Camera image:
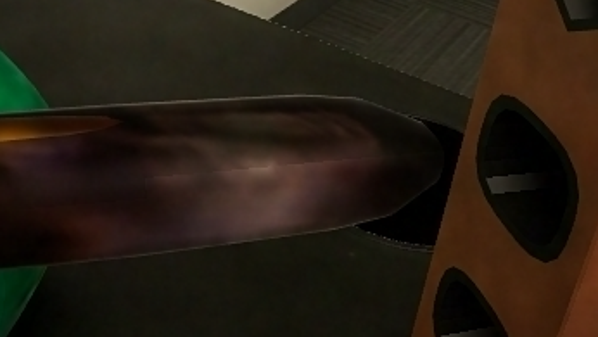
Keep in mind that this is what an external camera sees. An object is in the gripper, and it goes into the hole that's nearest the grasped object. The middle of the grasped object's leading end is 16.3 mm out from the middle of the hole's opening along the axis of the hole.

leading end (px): (425, 152)
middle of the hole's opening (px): (523, 176)
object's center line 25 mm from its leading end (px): (276, 161)
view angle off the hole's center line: 57°
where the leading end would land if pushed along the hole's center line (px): (514, 144)
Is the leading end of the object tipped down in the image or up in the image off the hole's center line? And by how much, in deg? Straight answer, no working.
1° down
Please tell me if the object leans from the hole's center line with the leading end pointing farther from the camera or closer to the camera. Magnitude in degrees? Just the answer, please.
4° farther
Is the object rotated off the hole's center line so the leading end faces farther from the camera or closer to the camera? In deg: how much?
4° farther
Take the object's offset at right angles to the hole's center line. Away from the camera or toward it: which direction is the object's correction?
Toward the camera.
